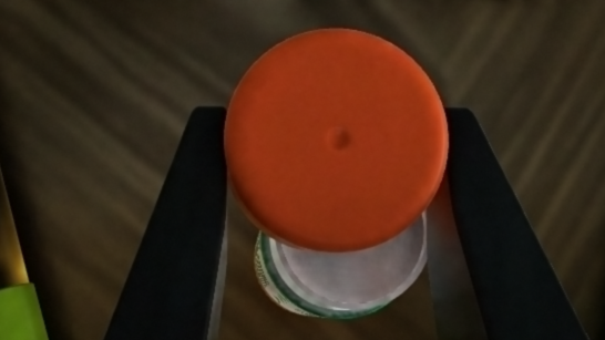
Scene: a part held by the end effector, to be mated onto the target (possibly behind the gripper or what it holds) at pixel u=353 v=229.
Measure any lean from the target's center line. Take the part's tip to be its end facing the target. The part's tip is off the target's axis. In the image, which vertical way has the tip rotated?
Up
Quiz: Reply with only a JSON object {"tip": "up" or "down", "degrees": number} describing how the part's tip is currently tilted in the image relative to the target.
{"tip": "up", "degrees": 3}
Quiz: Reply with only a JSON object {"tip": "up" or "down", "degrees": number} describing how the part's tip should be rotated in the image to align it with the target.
{"tip": "down", "degrees": 3}
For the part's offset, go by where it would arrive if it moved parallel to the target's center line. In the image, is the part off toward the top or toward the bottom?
Top
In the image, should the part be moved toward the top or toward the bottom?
Bottom
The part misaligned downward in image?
No
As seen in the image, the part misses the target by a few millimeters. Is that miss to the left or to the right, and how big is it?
To the left, 5.6 mm
